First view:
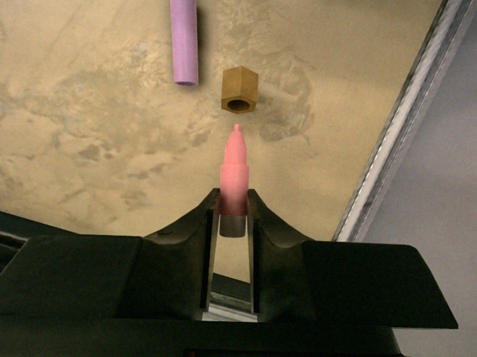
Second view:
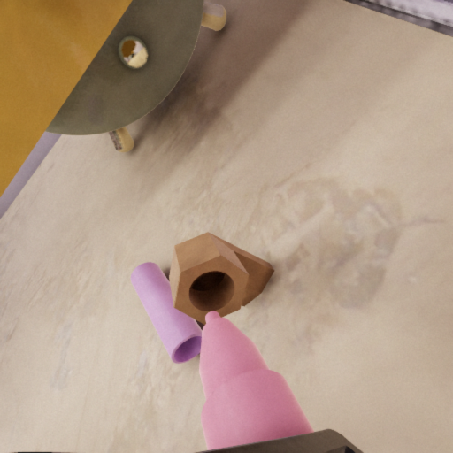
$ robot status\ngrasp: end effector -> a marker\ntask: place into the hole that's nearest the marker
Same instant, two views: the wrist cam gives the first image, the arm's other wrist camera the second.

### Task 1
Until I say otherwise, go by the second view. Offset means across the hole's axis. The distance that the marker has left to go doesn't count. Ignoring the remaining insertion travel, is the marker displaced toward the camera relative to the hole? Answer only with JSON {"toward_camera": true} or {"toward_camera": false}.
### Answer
{"toward_camera": true}
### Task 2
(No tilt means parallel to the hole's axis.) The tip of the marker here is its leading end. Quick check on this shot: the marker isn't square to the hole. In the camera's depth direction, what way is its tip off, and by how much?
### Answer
Toward the camera, 2°
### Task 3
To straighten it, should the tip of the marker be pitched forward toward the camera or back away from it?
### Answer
The tip should be pitched back away from the camera.
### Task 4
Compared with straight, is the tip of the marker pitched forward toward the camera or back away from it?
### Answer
The tip is pitched forward toward the camera.
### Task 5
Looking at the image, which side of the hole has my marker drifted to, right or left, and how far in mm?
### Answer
Left, 2.9 mm
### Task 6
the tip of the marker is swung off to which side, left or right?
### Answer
left
